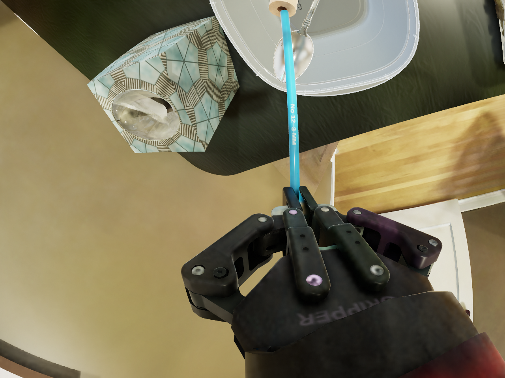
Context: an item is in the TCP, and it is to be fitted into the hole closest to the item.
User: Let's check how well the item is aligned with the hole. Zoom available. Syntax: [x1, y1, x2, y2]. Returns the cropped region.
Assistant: [220, 0, 320, 100]
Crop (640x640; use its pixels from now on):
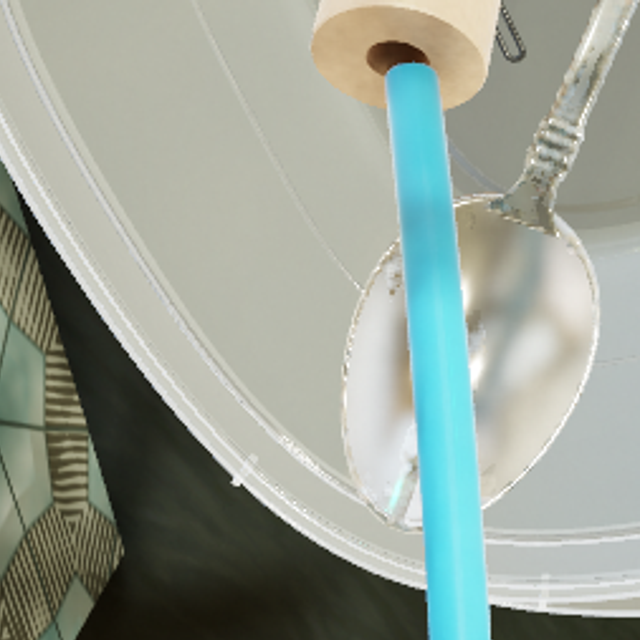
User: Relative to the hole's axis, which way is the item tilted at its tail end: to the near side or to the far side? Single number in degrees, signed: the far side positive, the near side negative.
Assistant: 2
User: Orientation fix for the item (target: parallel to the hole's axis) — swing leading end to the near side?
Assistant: No
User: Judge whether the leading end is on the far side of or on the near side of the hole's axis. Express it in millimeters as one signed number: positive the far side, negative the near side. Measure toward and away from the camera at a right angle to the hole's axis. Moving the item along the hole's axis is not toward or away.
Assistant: 1.3
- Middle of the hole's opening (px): (397, 61)
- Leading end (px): (410, 74)
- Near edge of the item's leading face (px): (414, 59)
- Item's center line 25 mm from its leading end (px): (426, 219)
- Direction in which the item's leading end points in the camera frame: [-0.03, -0.99, -0.12]
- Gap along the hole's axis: 0.9 mm
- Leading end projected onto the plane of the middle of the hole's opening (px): (411, 70)
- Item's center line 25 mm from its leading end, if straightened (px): (381, 210)
